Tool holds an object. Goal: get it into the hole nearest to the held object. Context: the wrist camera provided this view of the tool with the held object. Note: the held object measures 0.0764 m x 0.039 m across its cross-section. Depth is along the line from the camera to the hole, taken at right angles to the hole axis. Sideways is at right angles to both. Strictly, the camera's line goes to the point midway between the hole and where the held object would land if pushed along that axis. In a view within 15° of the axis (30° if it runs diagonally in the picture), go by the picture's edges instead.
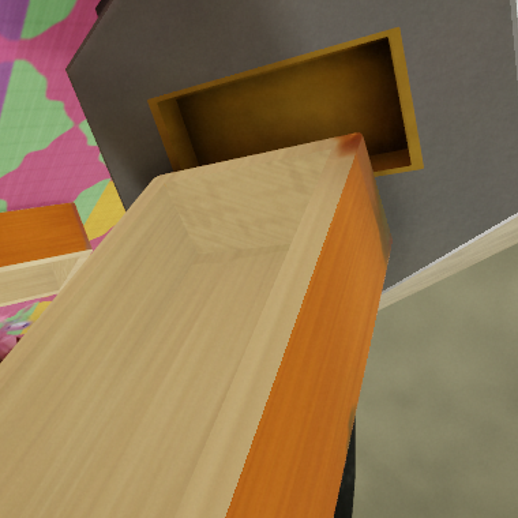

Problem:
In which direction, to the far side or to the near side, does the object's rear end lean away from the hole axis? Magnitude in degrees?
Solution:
far side, 7 degrees
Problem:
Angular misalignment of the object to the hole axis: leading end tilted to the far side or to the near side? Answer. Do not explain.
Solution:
near side
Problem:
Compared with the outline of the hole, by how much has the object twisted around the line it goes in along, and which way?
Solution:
Anticlockwise, 2°.
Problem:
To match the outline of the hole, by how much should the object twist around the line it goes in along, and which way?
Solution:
Clockwise, 2°.
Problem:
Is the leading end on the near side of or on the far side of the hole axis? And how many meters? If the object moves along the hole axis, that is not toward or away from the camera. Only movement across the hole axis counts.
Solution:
far side, 0.022 m
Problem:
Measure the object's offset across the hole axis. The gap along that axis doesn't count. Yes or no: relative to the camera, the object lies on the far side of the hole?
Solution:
Yes
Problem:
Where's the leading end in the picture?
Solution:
[266, 204]
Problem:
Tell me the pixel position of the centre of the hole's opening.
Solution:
[276, 132]
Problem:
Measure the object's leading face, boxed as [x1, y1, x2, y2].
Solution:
[156, 130, 392, 258]
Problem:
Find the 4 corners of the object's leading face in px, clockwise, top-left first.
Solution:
[156, 175], [362, 130], [392, 237], [197, 258]
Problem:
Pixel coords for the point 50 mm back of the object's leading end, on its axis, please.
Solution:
[217, 299]
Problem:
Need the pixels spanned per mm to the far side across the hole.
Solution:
2.8
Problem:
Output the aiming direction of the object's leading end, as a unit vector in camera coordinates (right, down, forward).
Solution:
[0.40, -0.60, 0.69]
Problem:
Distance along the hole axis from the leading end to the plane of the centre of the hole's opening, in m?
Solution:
0.007 m
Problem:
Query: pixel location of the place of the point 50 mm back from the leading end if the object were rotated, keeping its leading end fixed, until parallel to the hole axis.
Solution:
[224, 285]
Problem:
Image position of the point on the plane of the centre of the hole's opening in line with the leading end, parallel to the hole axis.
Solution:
[271, 195]
